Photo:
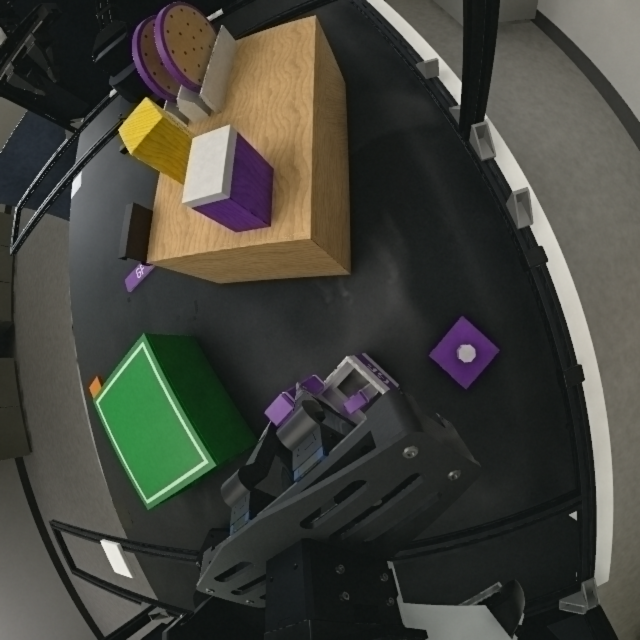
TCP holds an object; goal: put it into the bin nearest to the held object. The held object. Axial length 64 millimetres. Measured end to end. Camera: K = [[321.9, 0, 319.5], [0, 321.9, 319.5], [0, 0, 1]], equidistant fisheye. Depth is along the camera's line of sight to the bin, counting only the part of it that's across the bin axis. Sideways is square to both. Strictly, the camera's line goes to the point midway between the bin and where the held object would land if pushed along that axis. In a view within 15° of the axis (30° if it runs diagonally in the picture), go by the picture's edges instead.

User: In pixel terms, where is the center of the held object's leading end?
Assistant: [313, 387]
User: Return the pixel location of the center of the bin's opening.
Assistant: [348, 399]
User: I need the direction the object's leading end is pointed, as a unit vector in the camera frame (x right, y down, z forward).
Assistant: [0.31, -0.03, 0.95]
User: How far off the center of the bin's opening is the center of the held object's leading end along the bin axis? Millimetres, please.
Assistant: Unclear at this size: about 0 to 20 mm. A closer look would help.
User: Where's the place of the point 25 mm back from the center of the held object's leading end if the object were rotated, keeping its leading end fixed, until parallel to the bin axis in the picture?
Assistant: [302, 391]
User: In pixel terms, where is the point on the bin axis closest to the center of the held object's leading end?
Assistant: [344, 402]
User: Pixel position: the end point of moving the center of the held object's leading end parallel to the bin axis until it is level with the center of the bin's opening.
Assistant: [319, 385]
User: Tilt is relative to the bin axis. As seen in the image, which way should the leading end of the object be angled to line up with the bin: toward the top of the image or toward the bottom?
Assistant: bottom
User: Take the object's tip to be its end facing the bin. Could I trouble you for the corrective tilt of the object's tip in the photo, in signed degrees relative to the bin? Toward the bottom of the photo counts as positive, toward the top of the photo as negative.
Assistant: +5.0°
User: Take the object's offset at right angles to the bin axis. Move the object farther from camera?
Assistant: No
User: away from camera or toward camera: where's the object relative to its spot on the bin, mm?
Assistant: away from camera, 16 mm
